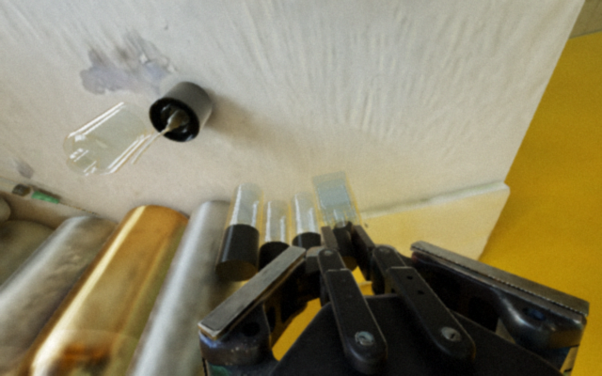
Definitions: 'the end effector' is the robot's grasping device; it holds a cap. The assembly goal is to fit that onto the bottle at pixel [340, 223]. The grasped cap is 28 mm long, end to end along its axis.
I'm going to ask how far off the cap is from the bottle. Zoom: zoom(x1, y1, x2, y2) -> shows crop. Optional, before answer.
zoom(280, 200, 380, 300)
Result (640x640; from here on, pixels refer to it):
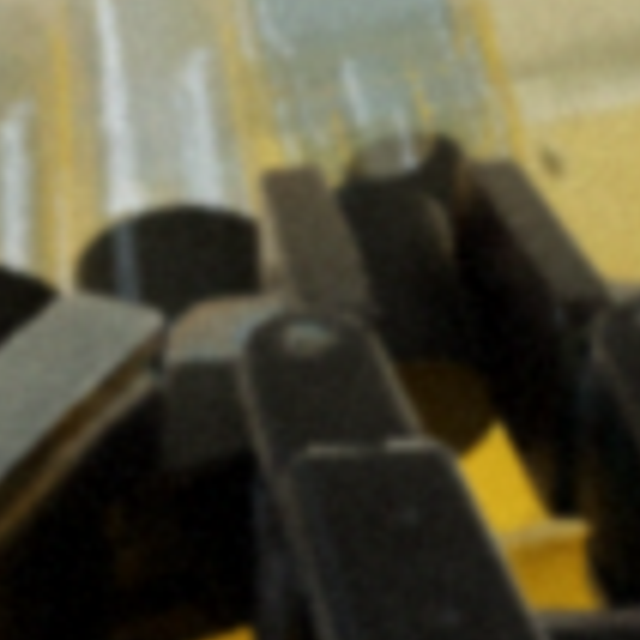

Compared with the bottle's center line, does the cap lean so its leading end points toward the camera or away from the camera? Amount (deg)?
away, 7.4°

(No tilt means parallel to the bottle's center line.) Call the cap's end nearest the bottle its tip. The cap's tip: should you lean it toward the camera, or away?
toward

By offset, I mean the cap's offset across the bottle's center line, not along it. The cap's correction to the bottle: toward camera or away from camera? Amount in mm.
Away from camera, 5.9 mm.

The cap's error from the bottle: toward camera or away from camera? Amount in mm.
Toward camera, 5.9 mm.
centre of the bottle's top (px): (388, 147)
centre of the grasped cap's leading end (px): (367, 236)
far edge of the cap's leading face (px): (381, 289)
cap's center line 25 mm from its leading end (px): (407, 401)
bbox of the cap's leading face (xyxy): [289, 178, 444, 292]
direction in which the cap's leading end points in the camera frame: [-0.04, -0.53, 0.85]
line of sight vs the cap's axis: 45.7°
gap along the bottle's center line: 18.0 mm
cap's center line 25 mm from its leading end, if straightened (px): (411, 419)
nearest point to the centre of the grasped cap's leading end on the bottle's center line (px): (417, 255)
